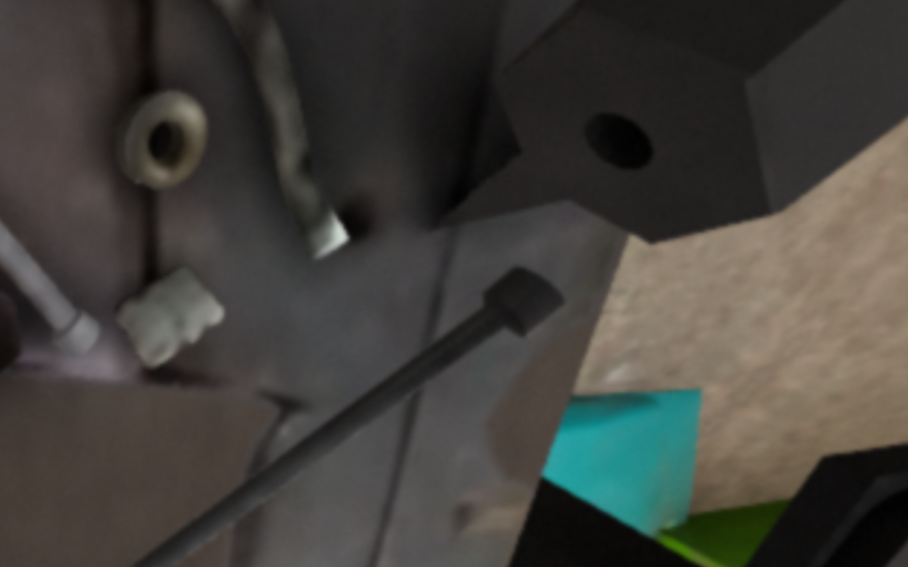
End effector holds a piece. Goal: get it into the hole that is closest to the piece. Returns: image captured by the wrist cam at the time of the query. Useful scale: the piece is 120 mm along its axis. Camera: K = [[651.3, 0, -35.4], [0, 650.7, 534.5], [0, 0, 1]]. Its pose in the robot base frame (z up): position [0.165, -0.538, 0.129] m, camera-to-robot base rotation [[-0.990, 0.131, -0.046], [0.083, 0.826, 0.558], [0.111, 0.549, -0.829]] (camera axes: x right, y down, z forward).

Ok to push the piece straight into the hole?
No. Tilt the piece's rear end 3 degrees toward the bottom of the picture and 3 degrees to the near side, pivoting on its leading end. Move the piece 7 mm toward the top of the picture and 2 mm to the far side. Then guide it straight in.
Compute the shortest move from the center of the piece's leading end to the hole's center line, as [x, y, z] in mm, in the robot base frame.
[2.5, -2.8, -6.6]
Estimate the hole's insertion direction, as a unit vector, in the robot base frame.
[-0.74, -0.68, 0.00]
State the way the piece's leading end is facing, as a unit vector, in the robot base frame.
[-0.73, -0.68, 0.08]
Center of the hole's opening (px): (617, 142)
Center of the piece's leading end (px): (540, 285)
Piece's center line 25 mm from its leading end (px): (351, 425)
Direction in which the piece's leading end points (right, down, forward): [0.68, -0.61, -0.41]
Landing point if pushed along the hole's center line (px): (681, 170)
